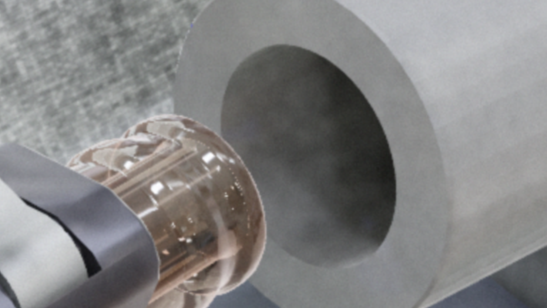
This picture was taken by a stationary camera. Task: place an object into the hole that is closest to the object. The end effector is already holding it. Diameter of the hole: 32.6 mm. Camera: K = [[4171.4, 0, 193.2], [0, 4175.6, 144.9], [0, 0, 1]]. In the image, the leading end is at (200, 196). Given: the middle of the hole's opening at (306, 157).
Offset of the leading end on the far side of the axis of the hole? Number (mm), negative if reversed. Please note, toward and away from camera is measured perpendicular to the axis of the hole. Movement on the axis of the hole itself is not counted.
3.0
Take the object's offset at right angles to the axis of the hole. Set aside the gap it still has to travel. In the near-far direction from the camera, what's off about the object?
It's too far from the camera.
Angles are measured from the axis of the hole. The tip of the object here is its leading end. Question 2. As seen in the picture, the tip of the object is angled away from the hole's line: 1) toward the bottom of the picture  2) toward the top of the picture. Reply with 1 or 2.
2
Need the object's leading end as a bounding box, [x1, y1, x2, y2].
[131, 110, 272, 281]
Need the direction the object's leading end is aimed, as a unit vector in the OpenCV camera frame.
[0.66, -0.40, 0.64]
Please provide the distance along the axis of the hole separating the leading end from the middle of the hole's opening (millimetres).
17.8
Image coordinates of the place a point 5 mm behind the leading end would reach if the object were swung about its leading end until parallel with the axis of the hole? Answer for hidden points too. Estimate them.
(175, 208)
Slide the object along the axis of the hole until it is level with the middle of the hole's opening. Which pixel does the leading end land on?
(289, 155)
